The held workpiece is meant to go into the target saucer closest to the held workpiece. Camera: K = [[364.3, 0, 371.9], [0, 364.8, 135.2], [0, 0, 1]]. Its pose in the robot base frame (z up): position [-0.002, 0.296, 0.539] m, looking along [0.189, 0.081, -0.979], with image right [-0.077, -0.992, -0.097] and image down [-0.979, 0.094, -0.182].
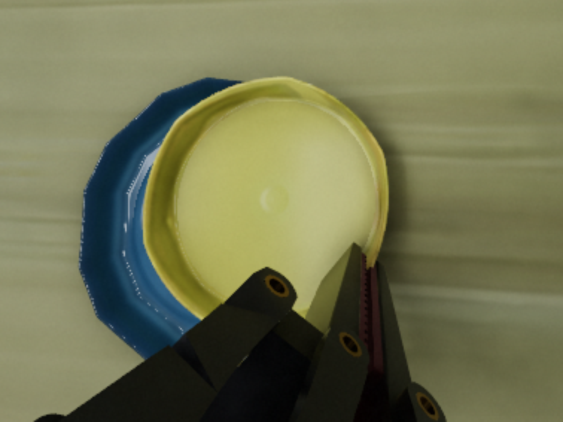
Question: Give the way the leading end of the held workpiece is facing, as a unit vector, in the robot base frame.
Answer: [0.00, 0.00, -1.00]
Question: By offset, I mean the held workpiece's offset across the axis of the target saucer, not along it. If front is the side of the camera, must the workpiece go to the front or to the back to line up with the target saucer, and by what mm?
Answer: To the back, 32 mm.
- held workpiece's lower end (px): (275, 199)
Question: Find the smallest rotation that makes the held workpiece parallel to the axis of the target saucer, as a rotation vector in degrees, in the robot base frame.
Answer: [0, 0, 0]
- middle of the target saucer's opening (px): (211, 216)
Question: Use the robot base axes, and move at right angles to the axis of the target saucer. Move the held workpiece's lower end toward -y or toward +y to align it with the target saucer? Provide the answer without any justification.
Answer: +y
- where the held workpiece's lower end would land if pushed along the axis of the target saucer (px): (276, 199)
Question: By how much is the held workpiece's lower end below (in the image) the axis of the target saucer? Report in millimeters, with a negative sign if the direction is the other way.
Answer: -7
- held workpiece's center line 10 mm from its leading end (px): (267, 199)
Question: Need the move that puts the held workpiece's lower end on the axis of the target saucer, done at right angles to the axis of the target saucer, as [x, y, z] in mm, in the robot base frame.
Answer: [-5.4, 31.9, 0.0]
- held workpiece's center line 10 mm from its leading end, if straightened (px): (267, 199)
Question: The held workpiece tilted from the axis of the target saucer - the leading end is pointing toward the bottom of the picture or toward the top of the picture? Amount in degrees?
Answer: 0°
